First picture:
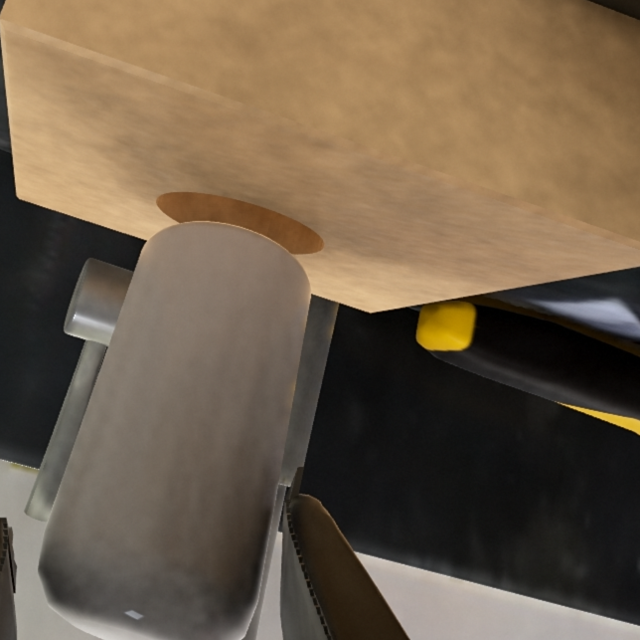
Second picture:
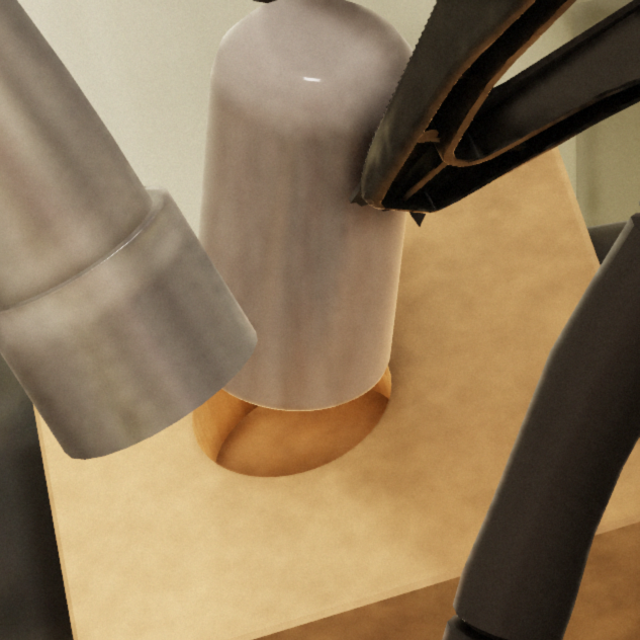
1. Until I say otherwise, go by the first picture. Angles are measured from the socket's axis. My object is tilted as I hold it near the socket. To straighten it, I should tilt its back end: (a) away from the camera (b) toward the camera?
a
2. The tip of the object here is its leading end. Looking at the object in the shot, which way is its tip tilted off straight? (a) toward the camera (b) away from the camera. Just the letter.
b
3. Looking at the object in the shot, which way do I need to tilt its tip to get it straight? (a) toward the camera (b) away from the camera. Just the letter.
a
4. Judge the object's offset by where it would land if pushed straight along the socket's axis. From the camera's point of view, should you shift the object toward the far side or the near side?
The far side
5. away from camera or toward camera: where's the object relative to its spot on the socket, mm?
toward camera, 2.1 mm
